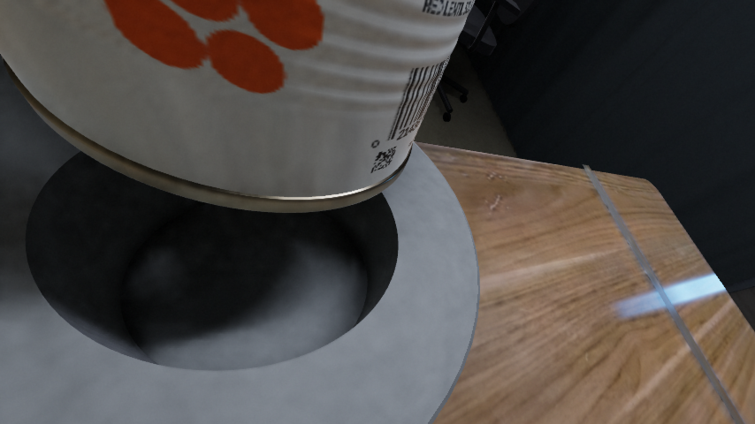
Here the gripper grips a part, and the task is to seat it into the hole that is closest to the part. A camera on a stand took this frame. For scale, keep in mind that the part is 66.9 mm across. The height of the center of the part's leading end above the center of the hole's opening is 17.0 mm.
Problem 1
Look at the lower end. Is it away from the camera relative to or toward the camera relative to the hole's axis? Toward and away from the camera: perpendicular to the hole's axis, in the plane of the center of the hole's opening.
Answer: away
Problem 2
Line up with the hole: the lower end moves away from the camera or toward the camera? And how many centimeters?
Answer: 2.30 cm toward
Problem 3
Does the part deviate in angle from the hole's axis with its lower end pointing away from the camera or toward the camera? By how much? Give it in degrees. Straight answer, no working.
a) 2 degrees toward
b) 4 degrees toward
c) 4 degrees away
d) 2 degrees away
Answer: b
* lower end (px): (270, 97)
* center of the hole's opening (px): (265, 221)
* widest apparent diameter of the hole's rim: 372 px
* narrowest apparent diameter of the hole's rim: 254 px
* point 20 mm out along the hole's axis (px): (263, 165)
